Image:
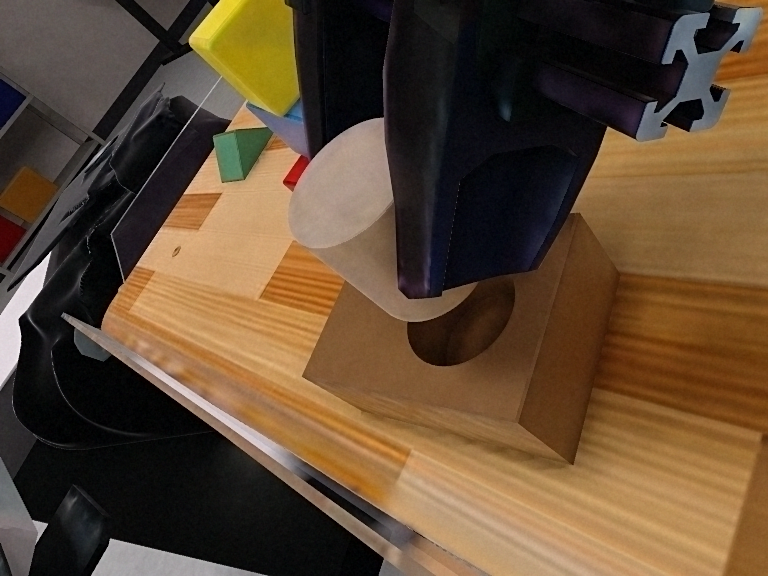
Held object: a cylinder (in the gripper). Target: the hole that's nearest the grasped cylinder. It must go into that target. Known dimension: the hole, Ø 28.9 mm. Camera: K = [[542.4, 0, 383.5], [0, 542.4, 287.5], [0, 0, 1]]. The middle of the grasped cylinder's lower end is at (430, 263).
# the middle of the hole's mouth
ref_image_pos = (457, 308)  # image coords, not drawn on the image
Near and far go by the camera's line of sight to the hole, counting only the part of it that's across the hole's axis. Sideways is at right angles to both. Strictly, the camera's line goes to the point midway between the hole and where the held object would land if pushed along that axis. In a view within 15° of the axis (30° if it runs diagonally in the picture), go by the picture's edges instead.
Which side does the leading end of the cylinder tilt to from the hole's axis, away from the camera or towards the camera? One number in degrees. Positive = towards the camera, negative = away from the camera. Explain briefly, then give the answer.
Leading end at (430, 263)
20 mm back along its center line: (377, 210)
If it were straight, that would be at (372, 208)
The difference has a component of 5.2 px towards the camera
At about 2.78 px/mm, that's 5.2 / 2.78 = 1.9 mm
Its back end leans asin(1.9 / 20) = 5° that way, so its leading end points away from the camera
Answer: -5
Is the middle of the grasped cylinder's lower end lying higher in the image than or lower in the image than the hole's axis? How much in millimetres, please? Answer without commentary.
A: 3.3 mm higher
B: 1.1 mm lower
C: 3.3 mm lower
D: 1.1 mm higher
A
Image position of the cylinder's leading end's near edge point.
(468, 297)
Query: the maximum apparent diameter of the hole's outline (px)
125
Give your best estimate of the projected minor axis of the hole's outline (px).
90
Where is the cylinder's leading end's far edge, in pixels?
(398, 234)
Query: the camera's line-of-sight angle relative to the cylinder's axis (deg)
45
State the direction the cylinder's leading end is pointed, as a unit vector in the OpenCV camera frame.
[0.56, 0.46, 0.69]
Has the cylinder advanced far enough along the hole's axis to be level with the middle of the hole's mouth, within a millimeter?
no
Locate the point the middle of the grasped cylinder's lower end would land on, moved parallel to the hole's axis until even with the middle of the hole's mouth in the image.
(466, 297)
